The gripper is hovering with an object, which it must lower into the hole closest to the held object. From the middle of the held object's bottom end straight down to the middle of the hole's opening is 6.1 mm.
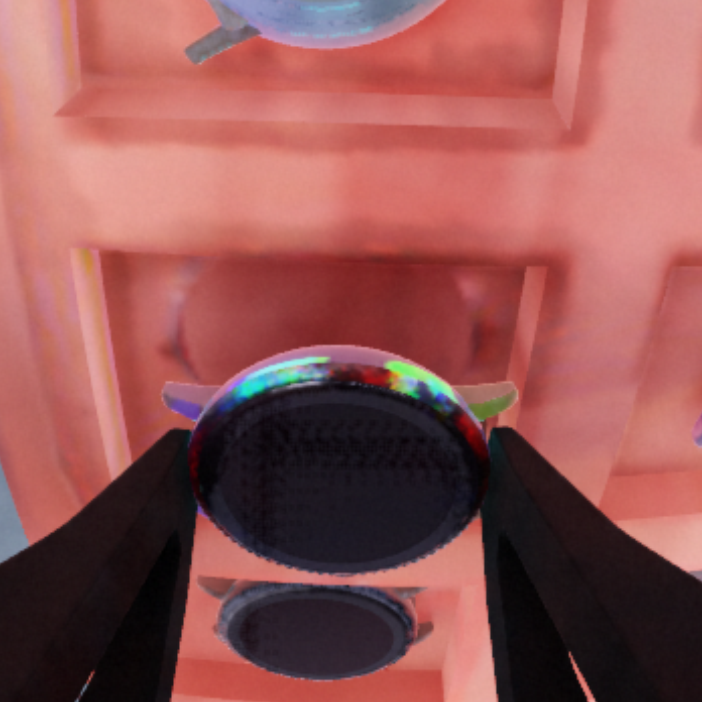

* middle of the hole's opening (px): (302,410)
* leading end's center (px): (340,439)
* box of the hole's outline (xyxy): [65, 244, 548, 528]
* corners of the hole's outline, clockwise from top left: (65,244), (548,264), (495,528), (117,507)
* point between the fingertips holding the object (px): (338,463)
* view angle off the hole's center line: 42 degrees
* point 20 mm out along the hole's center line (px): (291,505)
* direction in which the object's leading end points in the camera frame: [0.03, -0.37, 0.93]
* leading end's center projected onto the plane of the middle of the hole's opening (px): (341,412)
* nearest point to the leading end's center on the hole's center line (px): (299,437)
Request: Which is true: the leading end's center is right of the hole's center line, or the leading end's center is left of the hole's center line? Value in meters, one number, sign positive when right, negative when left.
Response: +0.0061
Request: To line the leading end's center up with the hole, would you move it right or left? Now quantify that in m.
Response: 0.0061 m left
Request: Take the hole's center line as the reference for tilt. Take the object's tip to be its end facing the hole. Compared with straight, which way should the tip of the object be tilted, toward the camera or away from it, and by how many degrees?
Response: Toward the camera, 2°
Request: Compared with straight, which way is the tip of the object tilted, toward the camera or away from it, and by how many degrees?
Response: Away from the camera, 2°
